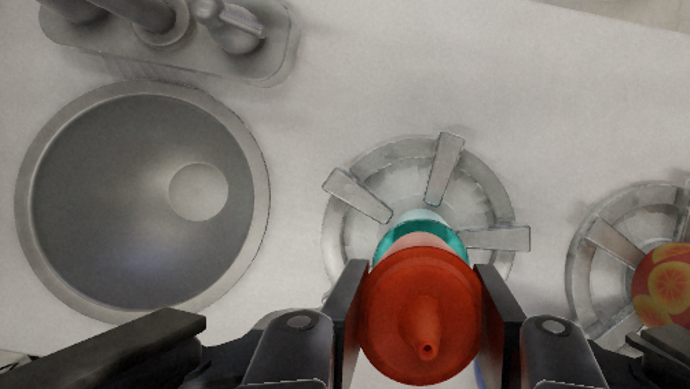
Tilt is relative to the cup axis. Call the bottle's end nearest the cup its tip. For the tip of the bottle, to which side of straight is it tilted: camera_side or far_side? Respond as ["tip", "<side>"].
["tip", "far_side"]

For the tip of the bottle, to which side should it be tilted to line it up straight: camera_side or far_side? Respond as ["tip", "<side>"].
["tip", "camera_side"]

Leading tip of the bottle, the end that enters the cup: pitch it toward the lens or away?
Toward the lens
